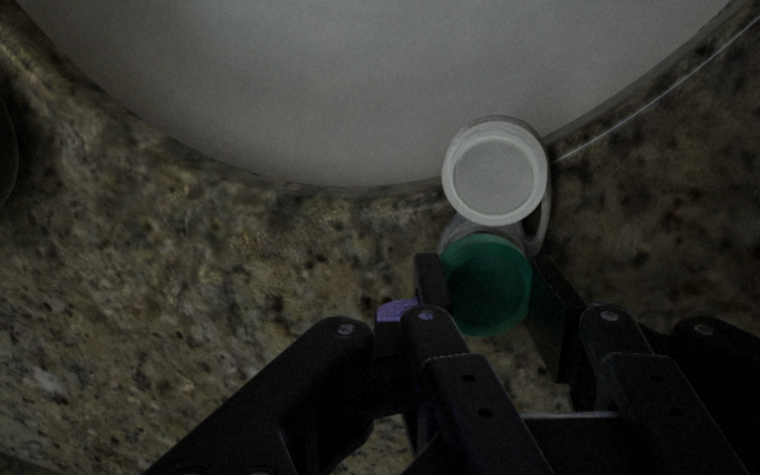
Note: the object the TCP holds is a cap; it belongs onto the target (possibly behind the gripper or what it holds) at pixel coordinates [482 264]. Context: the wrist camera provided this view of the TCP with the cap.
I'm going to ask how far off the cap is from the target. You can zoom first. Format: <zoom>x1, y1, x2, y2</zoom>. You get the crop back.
<zoom>410, 200, 580, 370</zoom>
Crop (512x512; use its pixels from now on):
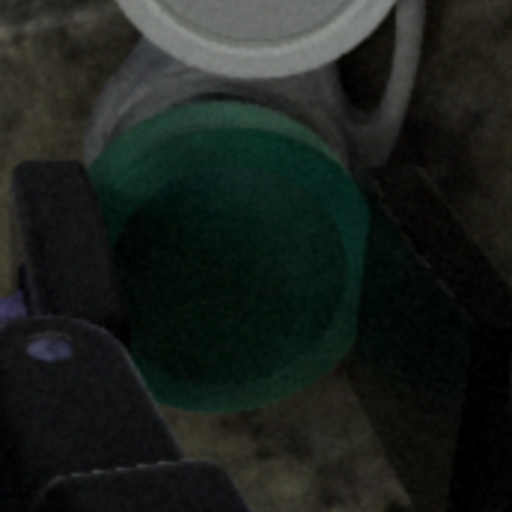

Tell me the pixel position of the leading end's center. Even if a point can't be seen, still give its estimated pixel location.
(210, 240)

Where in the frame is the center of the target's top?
(218, 194)

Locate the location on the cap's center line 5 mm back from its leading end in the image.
(218, 261)

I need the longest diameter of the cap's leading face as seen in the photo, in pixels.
301 px

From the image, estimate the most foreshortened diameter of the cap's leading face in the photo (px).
269 px

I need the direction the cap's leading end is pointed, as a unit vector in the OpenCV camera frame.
[-0.01, -0.33, 0.94]

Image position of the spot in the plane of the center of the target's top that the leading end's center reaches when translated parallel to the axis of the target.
(222, 191)

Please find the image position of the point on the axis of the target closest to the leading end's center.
(205, 243)

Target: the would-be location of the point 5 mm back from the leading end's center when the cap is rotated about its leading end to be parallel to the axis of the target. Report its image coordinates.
(203, 266)

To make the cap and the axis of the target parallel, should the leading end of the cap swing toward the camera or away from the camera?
toward

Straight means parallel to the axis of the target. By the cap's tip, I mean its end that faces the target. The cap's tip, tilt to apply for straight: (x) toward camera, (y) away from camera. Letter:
x

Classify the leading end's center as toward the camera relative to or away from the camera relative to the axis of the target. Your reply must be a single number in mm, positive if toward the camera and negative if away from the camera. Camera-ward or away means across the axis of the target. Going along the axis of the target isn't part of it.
0.5

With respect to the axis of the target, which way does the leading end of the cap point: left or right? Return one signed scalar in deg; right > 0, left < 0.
-15

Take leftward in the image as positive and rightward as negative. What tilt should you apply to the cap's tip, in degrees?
-15°
